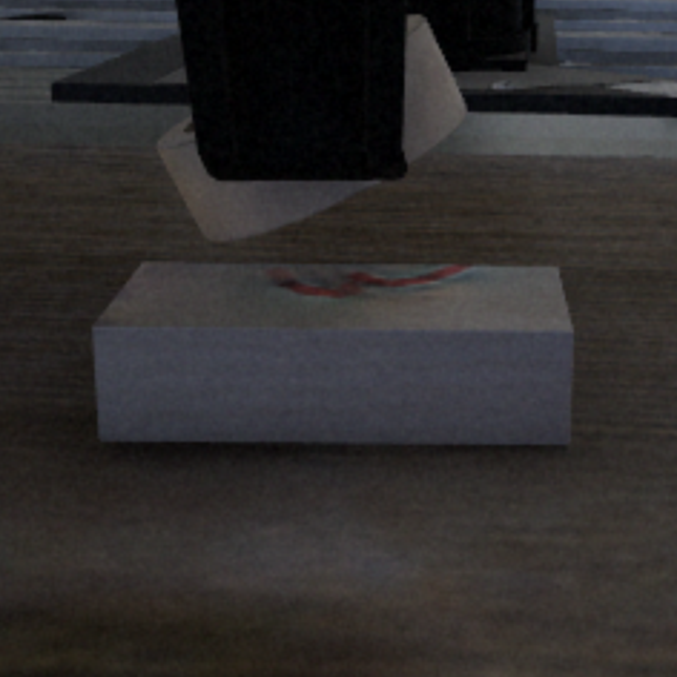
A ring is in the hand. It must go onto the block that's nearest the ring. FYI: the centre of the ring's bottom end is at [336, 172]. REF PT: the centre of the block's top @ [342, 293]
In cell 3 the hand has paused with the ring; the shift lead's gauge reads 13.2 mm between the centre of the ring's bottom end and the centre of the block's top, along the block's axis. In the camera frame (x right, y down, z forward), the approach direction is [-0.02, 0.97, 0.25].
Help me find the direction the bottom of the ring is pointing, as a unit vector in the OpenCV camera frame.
[0.41, 0.87, 0.27]

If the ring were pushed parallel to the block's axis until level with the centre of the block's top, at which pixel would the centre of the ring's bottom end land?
[338, 261]

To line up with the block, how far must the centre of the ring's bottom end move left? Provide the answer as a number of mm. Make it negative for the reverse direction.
-0.6

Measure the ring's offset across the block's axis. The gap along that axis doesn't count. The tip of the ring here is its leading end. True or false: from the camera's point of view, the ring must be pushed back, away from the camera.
False

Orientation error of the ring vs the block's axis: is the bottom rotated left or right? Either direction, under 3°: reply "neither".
Right

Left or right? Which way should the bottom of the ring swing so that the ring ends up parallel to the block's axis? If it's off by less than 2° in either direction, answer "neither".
Left

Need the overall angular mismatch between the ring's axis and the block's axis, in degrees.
25
